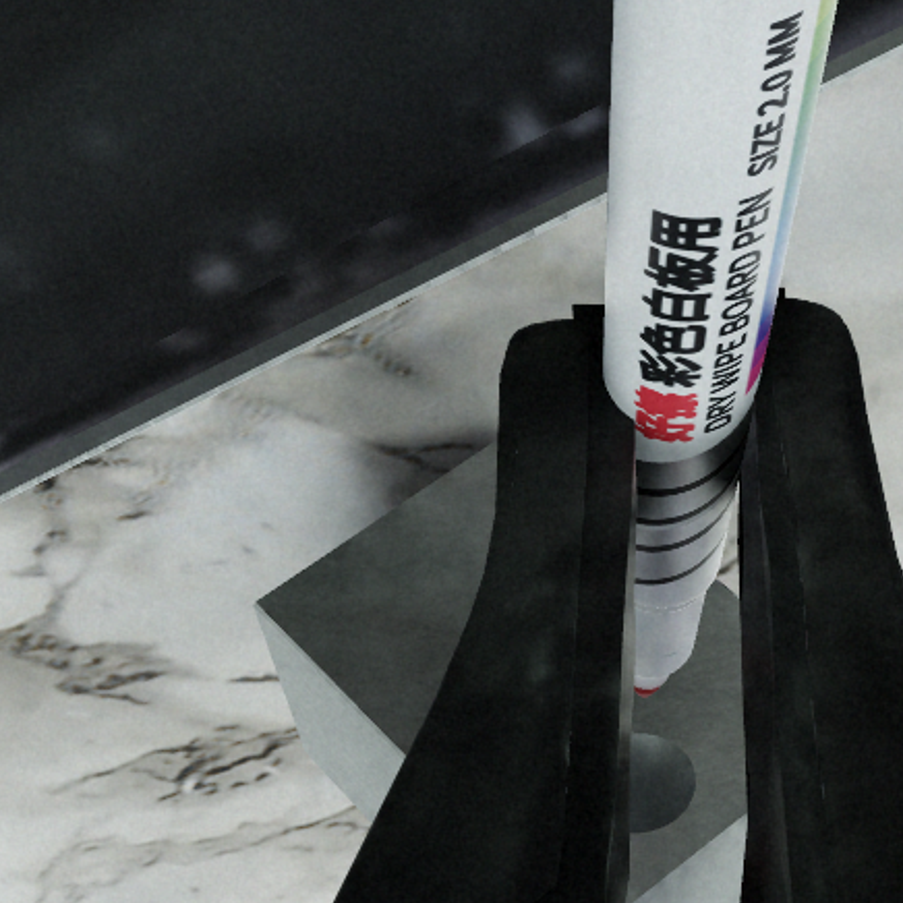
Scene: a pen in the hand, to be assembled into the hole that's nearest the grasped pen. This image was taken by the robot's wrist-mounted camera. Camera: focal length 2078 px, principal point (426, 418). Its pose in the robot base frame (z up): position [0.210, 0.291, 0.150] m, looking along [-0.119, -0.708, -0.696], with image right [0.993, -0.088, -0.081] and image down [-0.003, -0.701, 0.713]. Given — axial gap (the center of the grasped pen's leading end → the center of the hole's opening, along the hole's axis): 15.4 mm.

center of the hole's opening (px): (636, 782)
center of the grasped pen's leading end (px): (644, 690)
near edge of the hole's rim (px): (643, 832)
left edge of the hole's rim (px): (576, 791)
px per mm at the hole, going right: 9.7
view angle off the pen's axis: 18.2°
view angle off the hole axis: 35.1°
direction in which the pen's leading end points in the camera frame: [0.06, 0.43, 0.90]
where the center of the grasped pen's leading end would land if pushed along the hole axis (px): (658, 780)
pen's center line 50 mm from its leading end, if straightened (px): (586, 318)
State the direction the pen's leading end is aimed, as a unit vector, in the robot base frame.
[-0.05, -0.94, -0.32]
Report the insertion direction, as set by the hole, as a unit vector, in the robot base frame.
[0.08, -1.00, 0.00]
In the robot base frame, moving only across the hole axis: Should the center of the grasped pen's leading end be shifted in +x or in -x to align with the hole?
-x
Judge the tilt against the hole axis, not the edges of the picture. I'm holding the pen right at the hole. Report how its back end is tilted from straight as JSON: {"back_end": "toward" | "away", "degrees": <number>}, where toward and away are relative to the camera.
{"back_end": "toward", "degrees": 19.9}
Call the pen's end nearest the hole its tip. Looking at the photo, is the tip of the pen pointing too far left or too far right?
It's pointing too far left.
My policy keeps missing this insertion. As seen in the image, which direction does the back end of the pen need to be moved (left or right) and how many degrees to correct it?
Left, 4.6 degrees
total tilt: 20.4°
